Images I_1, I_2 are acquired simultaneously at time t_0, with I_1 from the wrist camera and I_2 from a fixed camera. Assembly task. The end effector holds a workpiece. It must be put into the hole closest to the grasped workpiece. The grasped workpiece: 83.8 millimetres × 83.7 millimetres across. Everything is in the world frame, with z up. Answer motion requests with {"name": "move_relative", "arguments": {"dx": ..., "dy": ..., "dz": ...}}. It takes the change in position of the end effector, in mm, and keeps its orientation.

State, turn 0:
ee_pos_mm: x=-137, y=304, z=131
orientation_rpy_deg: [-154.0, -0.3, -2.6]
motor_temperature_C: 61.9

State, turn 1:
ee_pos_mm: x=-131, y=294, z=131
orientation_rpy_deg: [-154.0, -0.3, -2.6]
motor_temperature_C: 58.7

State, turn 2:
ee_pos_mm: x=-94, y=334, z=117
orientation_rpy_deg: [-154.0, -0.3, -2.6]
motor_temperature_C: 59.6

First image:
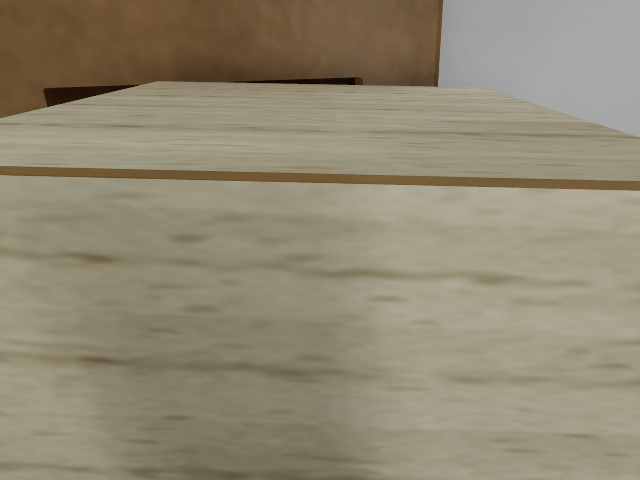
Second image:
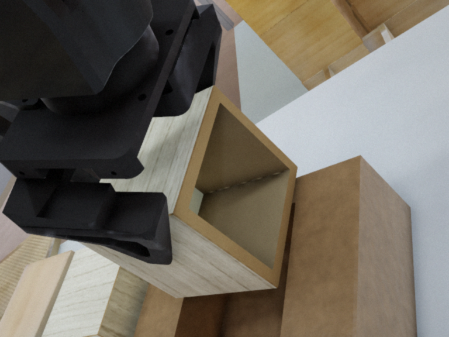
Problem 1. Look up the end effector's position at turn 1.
x=-131, y=294, z=131

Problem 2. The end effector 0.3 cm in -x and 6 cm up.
{"name": "move_relative", "arguments": {"dx": -3, "dy": 0, "dz": 60}}

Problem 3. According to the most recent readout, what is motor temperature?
59.6 C
